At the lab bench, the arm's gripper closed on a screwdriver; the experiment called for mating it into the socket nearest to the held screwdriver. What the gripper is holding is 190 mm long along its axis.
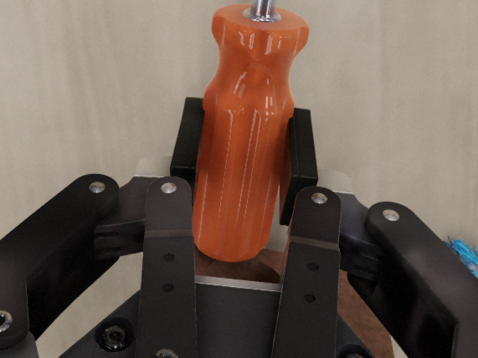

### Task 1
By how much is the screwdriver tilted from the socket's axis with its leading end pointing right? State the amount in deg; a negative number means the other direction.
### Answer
+7
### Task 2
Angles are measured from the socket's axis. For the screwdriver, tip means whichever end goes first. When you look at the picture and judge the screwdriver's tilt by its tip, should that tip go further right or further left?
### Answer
The tip should go further left.
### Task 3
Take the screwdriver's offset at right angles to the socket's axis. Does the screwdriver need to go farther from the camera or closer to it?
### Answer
Closer to the camera, by 17.0 mm.
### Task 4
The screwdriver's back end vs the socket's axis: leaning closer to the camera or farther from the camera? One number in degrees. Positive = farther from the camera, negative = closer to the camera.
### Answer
+6
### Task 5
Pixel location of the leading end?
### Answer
[226, 242]
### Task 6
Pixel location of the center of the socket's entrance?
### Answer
[245, 295]
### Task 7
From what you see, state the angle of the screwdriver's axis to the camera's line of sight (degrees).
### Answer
52 degrees
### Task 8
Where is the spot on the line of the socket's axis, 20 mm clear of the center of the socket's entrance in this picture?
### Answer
[259, 255]
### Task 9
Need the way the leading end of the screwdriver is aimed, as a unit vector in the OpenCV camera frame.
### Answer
[-0.10, 0.88, 0.46]
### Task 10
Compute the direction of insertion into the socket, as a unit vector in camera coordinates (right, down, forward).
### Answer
[-0.19, 0.80, 0.58]
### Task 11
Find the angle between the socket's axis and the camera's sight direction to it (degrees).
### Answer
42 degrees
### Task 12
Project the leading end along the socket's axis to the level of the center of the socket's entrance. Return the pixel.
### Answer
[224, 250]
